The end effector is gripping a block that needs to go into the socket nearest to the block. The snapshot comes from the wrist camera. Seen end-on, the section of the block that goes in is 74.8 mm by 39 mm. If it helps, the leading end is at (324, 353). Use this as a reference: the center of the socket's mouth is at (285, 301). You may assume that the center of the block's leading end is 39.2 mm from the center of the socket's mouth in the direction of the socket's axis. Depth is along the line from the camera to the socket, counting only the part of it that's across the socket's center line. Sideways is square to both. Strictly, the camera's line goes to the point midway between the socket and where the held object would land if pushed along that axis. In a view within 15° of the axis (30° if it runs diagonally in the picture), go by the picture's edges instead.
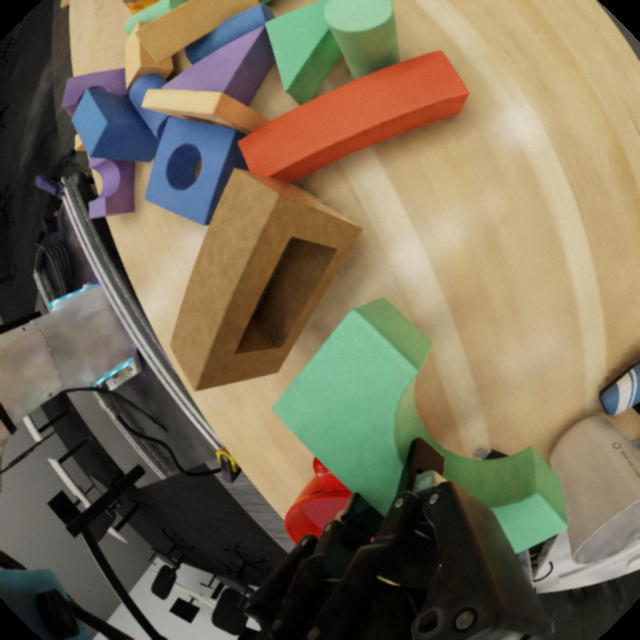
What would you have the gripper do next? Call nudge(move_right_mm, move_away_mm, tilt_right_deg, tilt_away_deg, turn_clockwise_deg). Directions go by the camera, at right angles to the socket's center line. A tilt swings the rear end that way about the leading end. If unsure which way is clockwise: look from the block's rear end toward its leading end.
nudge(4.4, -0.4, 0, -12, 3)
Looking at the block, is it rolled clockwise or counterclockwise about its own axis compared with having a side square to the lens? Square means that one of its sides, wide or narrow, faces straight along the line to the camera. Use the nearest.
counterclockwise
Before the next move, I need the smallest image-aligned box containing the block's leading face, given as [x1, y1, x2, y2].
[269, 294, 382, 408]
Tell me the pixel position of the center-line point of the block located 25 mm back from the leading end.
(359, 388)
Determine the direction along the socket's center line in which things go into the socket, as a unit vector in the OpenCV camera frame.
[-0.64, -0.62, 0.45]
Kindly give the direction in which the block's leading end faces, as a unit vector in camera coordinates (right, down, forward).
[-0.69, -0.68, 0.25]
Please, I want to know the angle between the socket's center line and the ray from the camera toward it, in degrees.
56
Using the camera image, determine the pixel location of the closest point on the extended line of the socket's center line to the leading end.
(330, 347)
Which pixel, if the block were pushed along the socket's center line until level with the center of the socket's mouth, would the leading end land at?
(279, 307)
